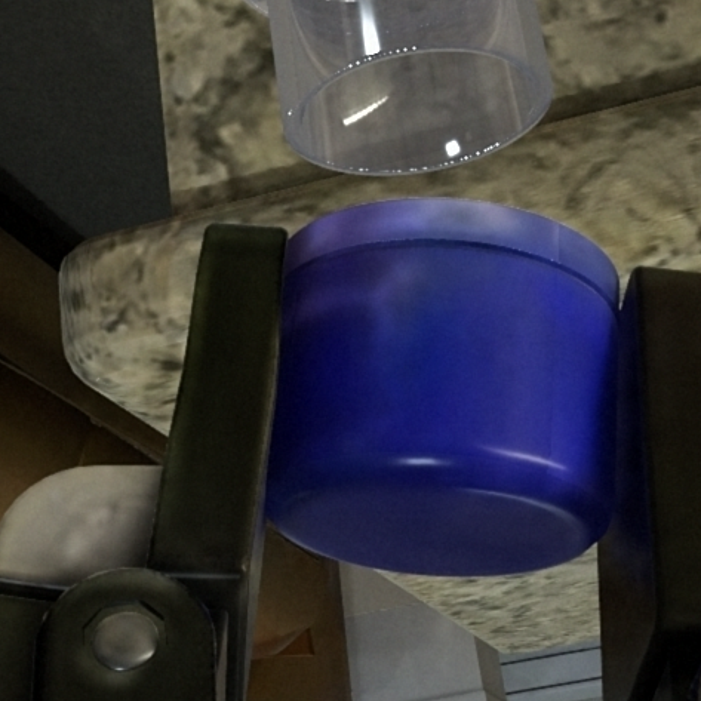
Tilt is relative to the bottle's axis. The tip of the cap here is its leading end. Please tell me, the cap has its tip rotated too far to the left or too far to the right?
Too far to the right.

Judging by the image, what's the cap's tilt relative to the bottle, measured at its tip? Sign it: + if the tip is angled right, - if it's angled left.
11°

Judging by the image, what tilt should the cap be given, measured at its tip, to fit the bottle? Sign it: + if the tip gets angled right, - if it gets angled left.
-11°

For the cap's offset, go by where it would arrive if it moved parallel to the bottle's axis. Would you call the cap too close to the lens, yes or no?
No

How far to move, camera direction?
2 mm toward the camera.

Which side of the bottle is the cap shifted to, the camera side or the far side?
The far side, 2 mm.

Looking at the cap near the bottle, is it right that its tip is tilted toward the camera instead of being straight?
No
